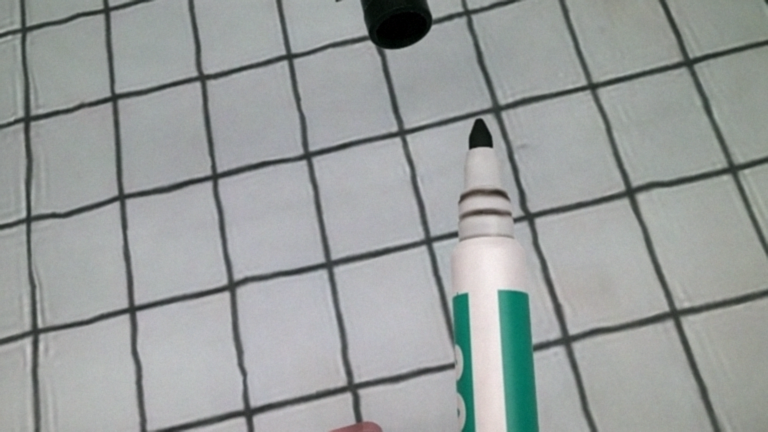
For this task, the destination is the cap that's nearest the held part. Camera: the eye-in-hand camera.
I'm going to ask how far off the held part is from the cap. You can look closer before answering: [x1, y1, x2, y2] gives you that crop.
[290, 0, 580, 290]
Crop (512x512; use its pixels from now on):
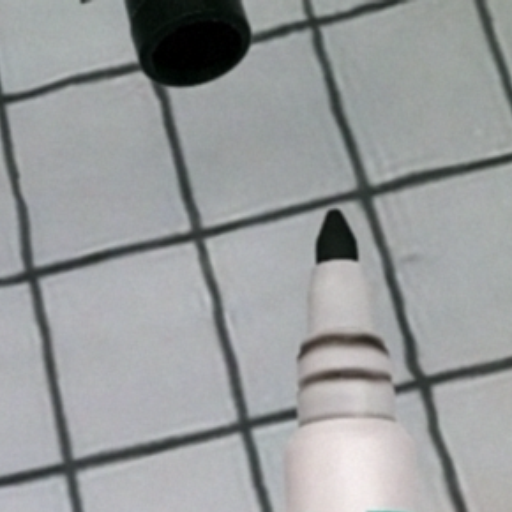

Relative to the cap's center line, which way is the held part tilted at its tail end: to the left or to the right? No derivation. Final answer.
Left

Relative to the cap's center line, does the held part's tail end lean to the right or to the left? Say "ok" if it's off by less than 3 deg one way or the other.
Left

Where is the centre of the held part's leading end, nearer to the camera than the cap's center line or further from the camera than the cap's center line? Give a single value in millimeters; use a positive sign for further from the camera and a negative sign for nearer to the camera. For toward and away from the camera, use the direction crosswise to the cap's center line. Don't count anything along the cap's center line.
-0.6

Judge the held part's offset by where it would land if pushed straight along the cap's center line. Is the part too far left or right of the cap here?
right

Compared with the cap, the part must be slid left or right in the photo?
Left

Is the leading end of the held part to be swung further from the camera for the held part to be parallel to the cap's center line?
Yes

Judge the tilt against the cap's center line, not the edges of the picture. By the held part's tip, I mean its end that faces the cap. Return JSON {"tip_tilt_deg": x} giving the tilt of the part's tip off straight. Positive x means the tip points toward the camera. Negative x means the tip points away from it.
{"tip_tilt_deg": 6.4}
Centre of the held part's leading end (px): (334, 210)
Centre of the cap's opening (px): (196, 52)
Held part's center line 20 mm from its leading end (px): (343, 359)
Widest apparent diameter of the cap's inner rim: 94 px
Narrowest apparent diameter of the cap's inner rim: 56 px
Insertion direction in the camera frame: [-0.24, -0.87, 0.42]
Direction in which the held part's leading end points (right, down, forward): [-0.03, -0.96, 0.28]
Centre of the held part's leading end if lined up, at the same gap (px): (256, 239)
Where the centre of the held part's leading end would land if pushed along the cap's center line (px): (269, 23)
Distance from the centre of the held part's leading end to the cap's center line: 10.6 mm
